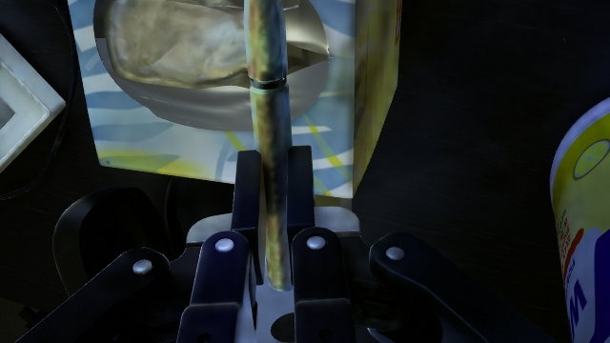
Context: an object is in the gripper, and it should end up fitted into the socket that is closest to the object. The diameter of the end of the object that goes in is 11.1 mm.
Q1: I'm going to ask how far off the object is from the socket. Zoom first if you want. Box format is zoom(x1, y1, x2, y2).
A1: zoom(160, 103, 400, 343)
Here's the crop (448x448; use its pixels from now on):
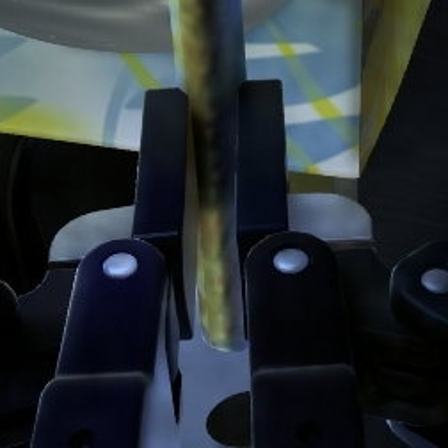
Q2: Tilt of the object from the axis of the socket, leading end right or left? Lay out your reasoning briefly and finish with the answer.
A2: Leading end at [232, 335]
50 mm back along its center line: [213, 97]
If it were straight, that would be at [176, 87]
The difference has a component of 33.0 px right
At about 6.15 px/mm, that's 33.0 / 6.15 = 5.4 mm
Its tail end leans asin(5.4 / 50) = 6° that way, so its leading end points left
Answer: Left
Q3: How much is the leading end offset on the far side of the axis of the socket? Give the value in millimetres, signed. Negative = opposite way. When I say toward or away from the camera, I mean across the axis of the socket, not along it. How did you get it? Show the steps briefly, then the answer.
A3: Leading end at [232, 335], socket at [248, 417]
Gap along the axis ≈ 16.9 mm
Pushed straight in, it lands at [248, 408]
Its miss has a component of 9.1 px to the far side
Scale that way ≈ 3.36 px/mm
Offset = 9.1 / 3.36 = 2.7 mm
Answer: 2.7
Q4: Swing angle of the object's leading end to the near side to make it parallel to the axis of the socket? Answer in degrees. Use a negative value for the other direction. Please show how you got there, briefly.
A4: If it were straight, the object would be seen about 56° from end-on
It's seen about 49° from end-on
Its tail end leans 56 - 49 = 7° to the near side, so its leading end points to the far side
Answer: 7
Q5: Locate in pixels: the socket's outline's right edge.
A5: [289, 407]
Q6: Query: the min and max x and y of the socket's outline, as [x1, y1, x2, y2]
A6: [205, 390, 290, 447]
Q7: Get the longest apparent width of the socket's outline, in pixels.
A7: 86
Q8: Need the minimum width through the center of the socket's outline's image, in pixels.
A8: 54
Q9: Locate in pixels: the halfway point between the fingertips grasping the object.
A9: [217, 133]
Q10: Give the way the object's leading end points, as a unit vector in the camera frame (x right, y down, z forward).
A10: [0.04, 0.86, 0.52]
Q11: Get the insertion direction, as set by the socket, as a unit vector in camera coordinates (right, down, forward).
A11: [0.17, 0.89, 0.42]
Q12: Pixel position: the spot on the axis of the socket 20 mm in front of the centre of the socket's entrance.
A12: [228, 329]
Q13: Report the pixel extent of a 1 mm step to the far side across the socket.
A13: 3.4
